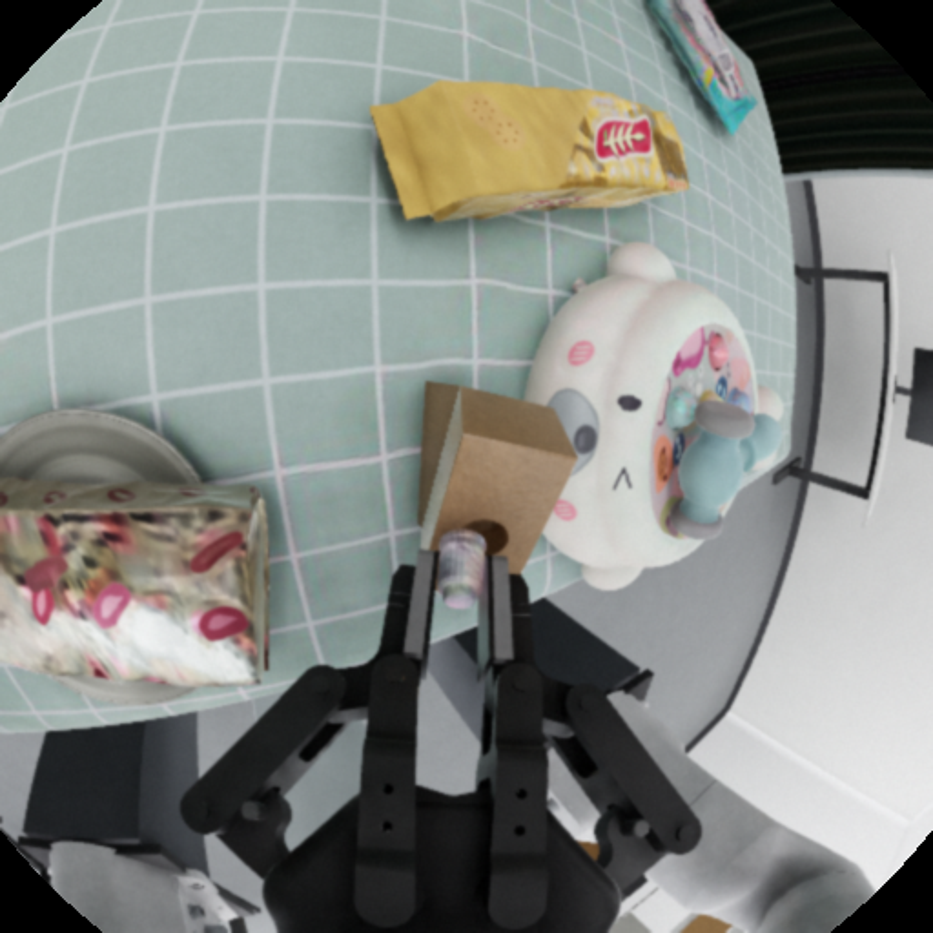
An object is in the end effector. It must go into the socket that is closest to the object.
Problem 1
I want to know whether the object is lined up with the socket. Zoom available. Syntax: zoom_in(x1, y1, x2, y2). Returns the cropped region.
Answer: zoom_in(350, 500, 540, 690)
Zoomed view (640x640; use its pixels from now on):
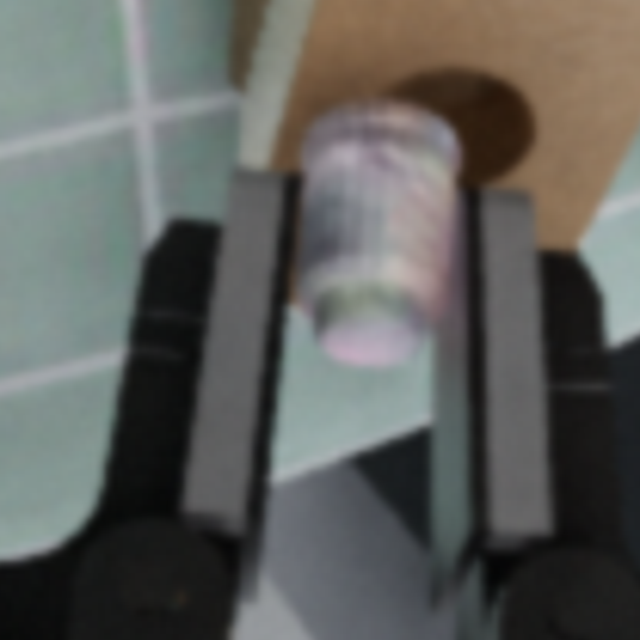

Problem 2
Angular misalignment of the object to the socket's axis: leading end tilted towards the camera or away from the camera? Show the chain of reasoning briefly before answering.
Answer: Leading end at [381, 147]
20 mm back along its center line: [371, 304]
If it were straight, that would be at [386, 294]
The difference has a component of 9.8 px away from the camera
At about 6.52 px/mm, that's 9.8 / 6.52 = 1.5 mm
Its tail end leans asin(1.5 / 20) = 4° that way, so its leading end points towards the camera
Final answer: Towards

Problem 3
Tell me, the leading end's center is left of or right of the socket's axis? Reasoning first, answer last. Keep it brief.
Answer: Leading end at [381, 147], socket at [448, 133]
Gap along the axis ≈ 3.1 mm
Pushed straight in, it lands at [380, 127]
Its miss has a component of 67.5 px left
Scale that way ≈ 9.44 px/mm
Offset = 67.5 / 9.44 = 7.2 mm
Final answer: Left

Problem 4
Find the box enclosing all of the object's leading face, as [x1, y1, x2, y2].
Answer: [302, 94, 459, 195]

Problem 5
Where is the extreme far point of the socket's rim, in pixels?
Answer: [450, 193]

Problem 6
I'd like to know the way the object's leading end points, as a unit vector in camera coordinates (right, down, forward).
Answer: [0.04, -0.62, 0.78]

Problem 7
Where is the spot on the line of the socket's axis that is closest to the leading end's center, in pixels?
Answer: [450, 153]
